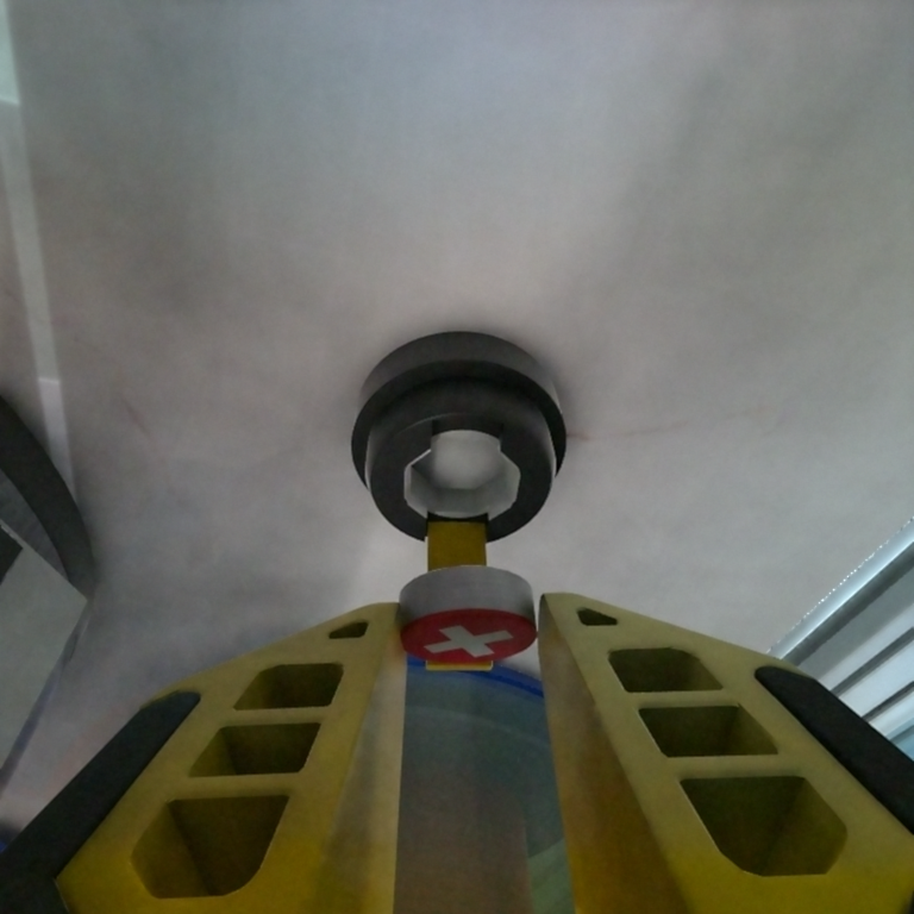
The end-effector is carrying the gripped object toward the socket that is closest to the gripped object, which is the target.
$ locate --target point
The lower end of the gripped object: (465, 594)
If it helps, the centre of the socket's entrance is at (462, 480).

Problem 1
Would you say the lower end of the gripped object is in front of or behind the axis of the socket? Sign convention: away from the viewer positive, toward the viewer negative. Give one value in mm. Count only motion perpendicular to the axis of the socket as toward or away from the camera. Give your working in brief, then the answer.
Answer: Leading end at (465, 594), socket at (462, 480)
Gap along the axis ≈ 38.6 mm
Pushed straight in, it lands at (456, 447)
Its miss has a component of 33.7 px toward the viewer
Scale that way ≈ 3.45 px/mm
Offset = 33.7 / 3.45 = 9.8 mm
Answer: -9.8

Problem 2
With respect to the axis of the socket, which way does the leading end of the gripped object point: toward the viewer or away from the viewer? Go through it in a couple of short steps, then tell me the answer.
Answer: If it were straight, the gripped object would be seen about 53° from end-on
It's seen about 66° from end-on
Its rear end leans 66 - 53 = 13° away from the viewer, so its leading end points toward the viewer
Answer: Toward

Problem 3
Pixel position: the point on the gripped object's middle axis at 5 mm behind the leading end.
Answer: (467, 623)

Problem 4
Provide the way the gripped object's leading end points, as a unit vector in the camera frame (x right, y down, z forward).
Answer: [-0.04, -0.80, 0.59]

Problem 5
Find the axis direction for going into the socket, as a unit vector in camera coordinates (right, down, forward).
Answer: [-0.04, -0.64, 0.76]

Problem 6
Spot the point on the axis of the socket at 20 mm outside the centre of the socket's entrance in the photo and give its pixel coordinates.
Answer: (466, 548)
